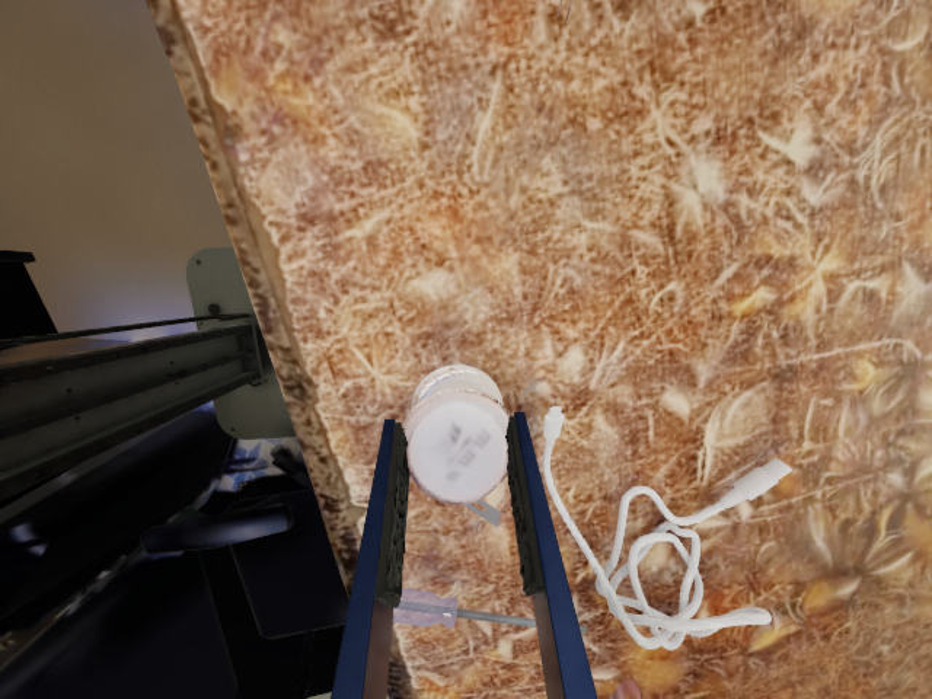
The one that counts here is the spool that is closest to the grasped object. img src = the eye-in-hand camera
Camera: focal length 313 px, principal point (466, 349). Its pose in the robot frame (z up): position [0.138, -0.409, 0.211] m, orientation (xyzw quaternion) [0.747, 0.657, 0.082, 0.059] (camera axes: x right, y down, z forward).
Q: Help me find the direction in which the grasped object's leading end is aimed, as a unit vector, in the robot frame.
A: [0.18, 0.01, -0.98]
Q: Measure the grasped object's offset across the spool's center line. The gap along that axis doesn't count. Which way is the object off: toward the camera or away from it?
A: Toward the camera, 2.5 mm.
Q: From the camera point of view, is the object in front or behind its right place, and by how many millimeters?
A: In front, 2.5 mm
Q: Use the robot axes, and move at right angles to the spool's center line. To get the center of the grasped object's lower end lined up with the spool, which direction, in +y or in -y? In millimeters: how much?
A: +y, 0.5 mm
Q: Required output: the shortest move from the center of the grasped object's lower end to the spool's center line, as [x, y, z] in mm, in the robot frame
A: [2.6, 0.5, 0.0]
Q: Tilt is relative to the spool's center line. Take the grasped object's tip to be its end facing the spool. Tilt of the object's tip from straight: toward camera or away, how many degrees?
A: Away, 10.3°
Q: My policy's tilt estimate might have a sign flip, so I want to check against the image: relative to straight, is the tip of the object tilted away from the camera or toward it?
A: The tip is tilted away from the camera.
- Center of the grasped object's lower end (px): (457, 446)
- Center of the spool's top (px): (459, 446)
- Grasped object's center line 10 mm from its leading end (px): (457, 455)
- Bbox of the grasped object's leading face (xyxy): [410, 400, 504, 493]
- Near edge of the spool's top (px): (456, 388)
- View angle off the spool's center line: 28.6 degrees
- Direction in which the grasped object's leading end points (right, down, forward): [-0.01, -0.02, 1.00]
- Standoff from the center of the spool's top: 5.0 mm
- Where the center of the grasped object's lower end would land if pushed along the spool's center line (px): (457, 441)
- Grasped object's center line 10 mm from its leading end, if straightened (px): (458, 459)
